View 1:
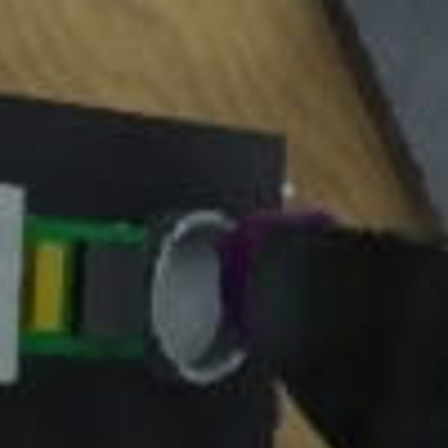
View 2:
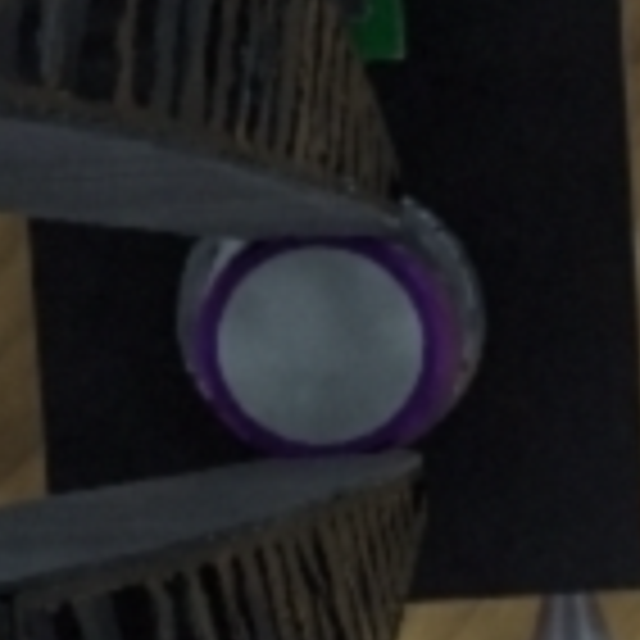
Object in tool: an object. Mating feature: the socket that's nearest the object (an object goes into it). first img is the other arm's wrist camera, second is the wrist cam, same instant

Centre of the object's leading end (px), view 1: (259,279)
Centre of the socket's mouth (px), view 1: (207,297)
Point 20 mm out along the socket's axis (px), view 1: (331,301)
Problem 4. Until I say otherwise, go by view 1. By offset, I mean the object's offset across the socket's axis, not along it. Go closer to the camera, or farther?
Closer.
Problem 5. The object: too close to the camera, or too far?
Too far
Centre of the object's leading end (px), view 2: (345,346)
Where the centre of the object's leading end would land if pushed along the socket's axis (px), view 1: (218,278)
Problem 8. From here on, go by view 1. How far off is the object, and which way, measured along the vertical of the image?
2.5 mm toward the top
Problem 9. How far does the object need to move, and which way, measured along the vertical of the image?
2.5 mm toward the bottom
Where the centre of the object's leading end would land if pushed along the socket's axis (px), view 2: (361,344)
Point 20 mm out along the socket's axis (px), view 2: (272,320)
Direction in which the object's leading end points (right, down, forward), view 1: [-0.70, 0.02, 0.72]
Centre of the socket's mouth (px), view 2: (326,318)
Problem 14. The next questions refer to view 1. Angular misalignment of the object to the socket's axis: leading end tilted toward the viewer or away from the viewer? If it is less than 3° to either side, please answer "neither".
neither
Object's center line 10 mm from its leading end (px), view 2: (320,345)
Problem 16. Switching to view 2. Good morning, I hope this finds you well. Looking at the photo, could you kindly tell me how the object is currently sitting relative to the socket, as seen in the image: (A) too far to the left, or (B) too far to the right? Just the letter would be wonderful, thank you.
B
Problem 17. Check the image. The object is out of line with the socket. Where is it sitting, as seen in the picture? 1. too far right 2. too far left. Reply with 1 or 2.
1
